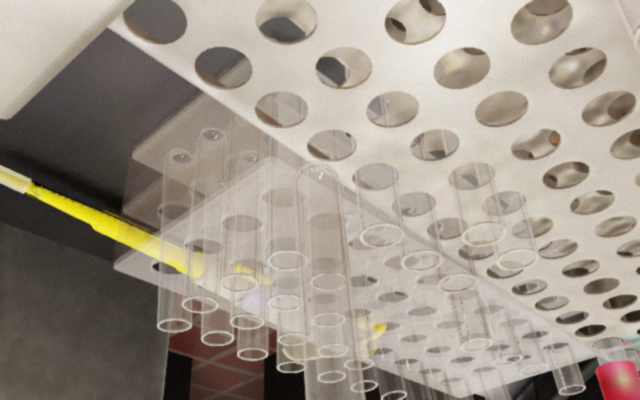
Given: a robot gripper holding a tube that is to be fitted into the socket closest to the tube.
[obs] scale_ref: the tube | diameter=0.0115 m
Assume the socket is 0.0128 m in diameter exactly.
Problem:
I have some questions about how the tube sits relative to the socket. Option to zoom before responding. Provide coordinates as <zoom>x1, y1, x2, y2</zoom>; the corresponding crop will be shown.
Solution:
<zoom>150, 30, 450, 330</zoom>
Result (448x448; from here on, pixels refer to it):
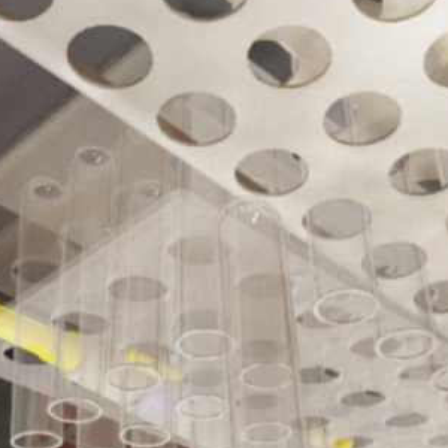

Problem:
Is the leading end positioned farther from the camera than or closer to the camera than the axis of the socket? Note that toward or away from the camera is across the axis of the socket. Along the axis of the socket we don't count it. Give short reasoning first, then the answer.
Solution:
Leading end at (245, 203), socket at (271, 173)
Gap along the axis ≈ 8.9 mm
Pushed straight in, it lands at (243, 162)
Its miss has a component of 12.2 px closer to the camera
Scale that way ≈ 3.8 px/mm
Offset = 12.2 / 3.8 = 3.2 mm
So: Closer

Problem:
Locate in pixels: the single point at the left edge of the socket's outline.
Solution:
(234, 175)

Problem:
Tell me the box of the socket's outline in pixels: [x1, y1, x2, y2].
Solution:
[234, 148, 308, 196]

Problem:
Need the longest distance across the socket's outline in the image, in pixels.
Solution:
74 px

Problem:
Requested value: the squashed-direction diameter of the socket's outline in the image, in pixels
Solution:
48 px

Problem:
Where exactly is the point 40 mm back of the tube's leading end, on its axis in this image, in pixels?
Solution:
(265, 427)

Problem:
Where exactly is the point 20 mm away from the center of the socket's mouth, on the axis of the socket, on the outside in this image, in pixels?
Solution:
(277, 269)

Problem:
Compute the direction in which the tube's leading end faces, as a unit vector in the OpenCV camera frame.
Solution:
[-0.08, -0.81, 0.58]

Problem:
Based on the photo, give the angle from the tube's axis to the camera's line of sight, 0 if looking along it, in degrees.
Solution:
52°

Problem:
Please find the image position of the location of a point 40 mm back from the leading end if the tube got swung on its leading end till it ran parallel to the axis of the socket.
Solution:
(254, 427)
